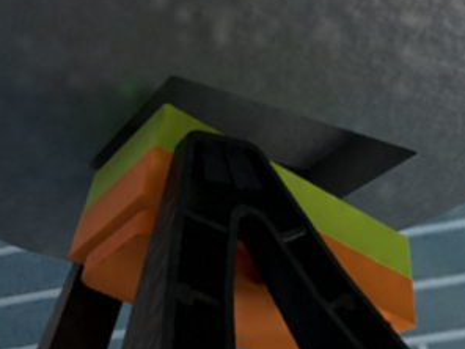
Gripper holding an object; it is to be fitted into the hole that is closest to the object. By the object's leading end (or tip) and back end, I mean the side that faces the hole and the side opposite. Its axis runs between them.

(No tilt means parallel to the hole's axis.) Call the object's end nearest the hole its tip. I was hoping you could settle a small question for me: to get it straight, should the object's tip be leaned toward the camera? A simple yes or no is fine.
Yes
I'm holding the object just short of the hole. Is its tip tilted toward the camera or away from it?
Away from the camera.
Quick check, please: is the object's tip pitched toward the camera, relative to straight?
No
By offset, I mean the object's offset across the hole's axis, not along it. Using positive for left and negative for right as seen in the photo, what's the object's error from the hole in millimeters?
+3 mm
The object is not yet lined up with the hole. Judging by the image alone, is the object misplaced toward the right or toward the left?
Toward the left
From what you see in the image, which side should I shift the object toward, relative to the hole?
The right
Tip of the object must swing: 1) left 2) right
1
